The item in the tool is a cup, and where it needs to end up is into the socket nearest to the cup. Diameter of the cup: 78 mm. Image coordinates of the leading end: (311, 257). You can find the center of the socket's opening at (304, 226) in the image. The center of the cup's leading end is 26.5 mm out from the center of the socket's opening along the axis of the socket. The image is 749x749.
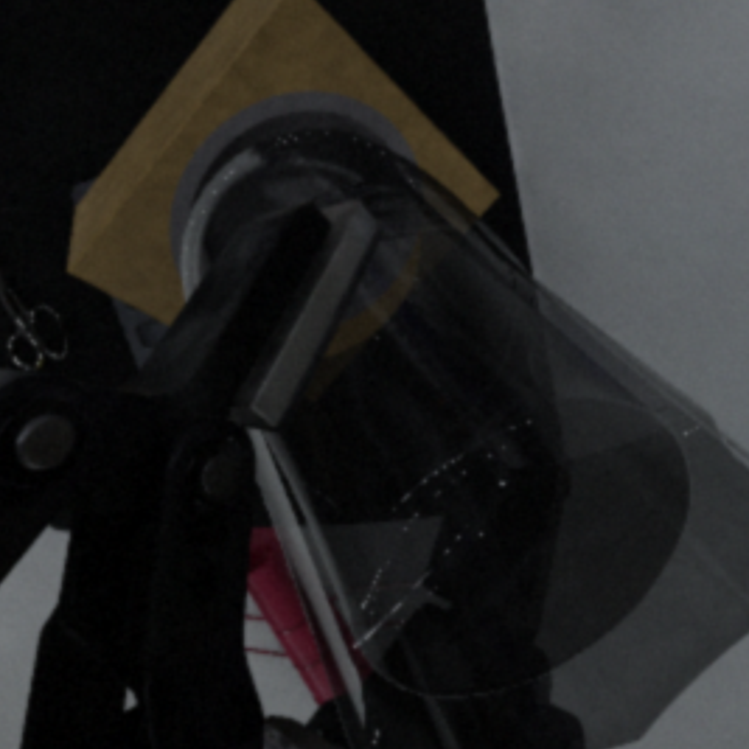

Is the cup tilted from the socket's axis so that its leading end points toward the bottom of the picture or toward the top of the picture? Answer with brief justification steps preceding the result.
Leading end at (311, 257)
50 mm back along its center line: (370, 337)
If it were straight, that would be at (379, 349)
The difference has a component of 13.4 px toward the top of the picture
At about 3.65 px/mm, that's 13.4 / 3.65 = 3.7 mm
Its rear end leans asin(3.7 / 50) = 4° that way, so its leading end points toward the bottom of the picture
Answer: down
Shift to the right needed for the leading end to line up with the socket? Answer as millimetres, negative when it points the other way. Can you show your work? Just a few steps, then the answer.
Leading end at (311, 257), socket at (304, 226)
Gap along the axis ≈ 26.5 mm
Pushed straight in, it lands at (288, 224)
Its miss has a component of 16.7 px to the left
Scale that way ≈ 2.79 px/mm
Offset = 16.7 / 2.79 = 6.0 mm
Answer: 6.0
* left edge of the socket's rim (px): (189, 241)
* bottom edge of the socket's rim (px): (305, 322)
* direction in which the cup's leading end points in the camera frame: [-0.27, -0.36, 0.89]
